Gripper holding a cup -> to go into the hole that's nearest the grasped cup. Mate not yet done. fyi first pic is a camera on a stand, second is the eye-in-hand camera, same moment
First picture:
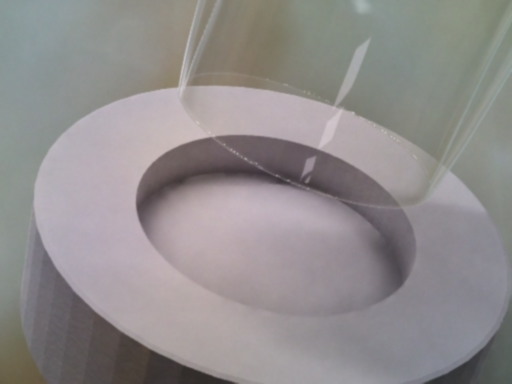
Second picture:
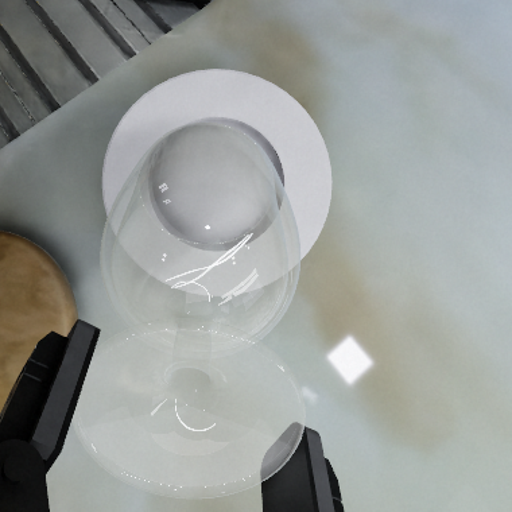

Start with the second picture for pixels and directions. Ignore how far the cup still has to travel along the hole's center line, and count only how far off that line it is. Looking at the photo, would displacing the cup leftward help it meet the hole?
No
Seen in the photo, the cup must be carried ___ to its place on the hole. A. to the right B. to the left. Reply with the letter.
A
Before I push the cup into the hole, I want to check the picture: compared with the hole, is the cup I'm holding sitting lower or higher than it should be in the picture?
higher
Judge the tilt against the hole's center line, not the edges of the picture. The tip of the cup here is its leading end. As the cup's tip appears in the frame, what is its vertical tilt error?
Tip tilted up
